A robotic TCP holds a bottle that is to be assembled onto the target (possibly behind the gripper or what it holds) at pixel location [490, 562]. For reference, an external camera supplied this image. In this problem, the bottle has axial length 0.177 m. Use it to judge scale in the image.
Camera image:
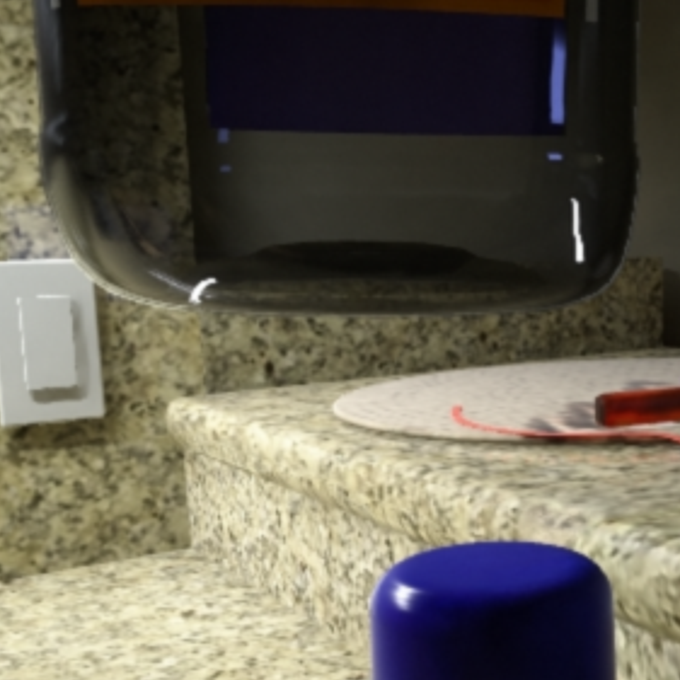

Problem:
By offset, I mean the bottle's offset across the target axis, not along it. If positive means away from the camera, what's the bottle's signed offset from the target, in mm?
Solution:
-6 mm
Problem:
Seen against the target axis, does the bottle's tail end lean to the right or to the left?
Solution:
Right
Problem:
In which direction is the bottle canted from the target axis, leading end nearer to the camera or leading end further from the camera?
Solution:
Further
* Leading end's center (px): (366, 297)
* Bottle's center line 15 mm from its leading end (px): (364, 164)
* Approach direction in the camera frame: [0.03, 0.99, 0.13]
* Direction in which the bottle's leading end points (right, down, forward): [-0.02, 0.98, 0.18]
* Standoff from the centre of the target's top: 34 mm
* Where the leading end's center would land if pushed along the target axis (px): (381, 581)
